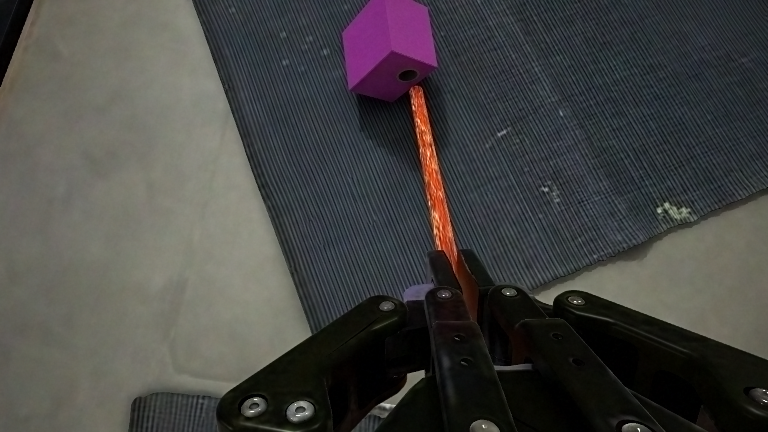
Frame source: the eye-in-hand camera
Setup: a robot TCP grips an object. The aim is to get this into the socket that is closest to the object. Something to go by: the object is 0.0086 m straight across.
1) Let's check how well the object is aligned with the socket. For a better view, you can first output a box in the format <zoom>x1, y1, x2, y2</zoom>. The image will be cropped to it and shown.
<zoom>360, 60, 460, 160</zoom>
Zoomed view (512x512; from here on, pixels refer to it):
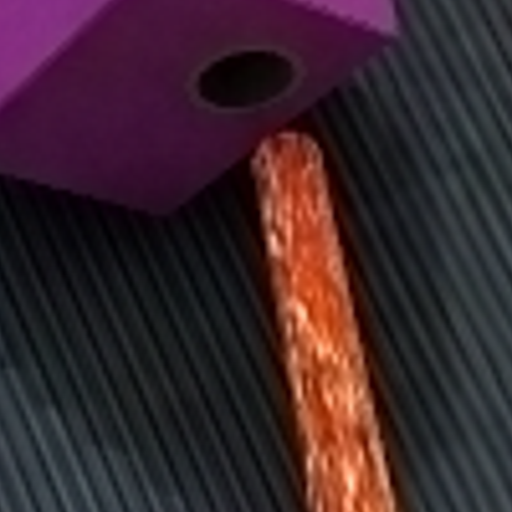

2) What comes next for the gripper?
Swing the object's rear end 28° to the far side, pivoting on its leading end. Move the object 3.5 mm left and 5.4 mm to the near side. Then push it straight in.
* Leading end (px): (286, 159)
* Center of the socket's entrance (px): (245, 80)
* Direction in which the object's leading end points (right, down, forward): [-0.05, -0.75, 0.66]
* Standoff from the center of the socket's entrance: 8.9 mm
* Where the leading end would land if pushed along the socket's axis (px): (276, 97)
